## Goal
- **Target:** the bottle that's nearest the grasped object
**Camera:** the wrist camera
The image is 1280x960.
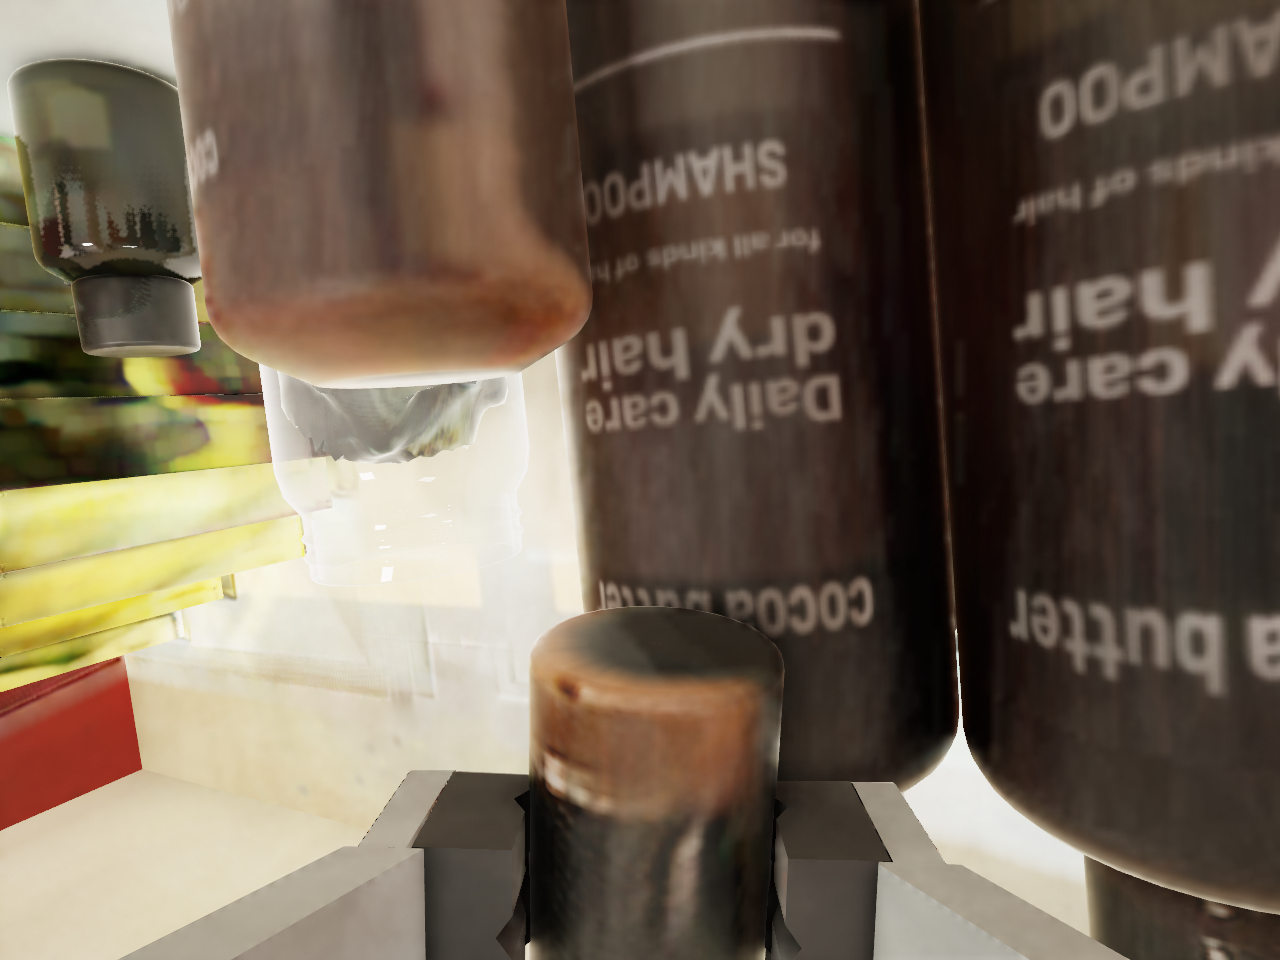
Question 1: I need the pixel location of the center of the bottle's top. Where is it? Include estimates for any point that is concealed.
(423, 379)

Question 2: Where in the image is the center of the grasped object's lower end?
(656, 642)

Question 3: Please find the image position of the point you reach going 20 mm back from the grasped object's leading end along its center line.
(651, 812)

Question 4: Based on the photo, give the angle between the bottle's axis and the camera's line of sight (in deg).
86

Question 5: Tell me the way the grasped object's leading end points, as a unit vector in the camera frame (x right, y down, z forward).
[0.03, -0.99, -0.15]

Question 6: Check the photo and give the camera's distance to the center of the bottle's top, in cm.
9.2 cm

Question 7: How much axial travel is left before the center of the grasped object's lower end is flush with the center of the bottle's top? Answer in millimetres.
31.3 mm

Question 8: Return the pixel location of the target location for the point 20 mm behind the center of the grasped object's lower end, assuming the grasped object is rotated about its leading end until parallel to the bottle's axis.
(674, 818)

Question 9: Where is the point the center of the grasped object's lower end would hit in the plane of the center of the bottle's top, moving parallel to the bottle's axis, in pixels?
(628, 350)

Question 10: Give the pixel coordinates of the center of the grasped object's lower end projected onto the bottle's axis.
(453, 633)

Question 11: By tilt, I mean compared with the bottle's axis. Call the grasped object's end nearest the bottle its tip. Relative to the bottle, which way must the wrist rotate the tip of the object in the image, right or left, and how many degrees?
Left, 6 degrees

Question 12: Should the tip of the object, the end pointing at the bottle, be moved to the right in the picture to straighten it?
No

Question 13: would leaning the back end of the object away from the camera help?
no

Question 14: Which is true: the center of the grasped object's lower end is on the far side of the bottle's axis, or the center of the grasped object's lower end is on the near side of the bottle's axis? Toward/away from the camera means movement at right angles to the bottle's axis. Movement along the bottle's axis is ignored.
near side

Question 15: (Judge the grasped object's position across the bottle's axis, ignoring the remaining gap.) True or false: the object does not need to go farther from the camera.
False
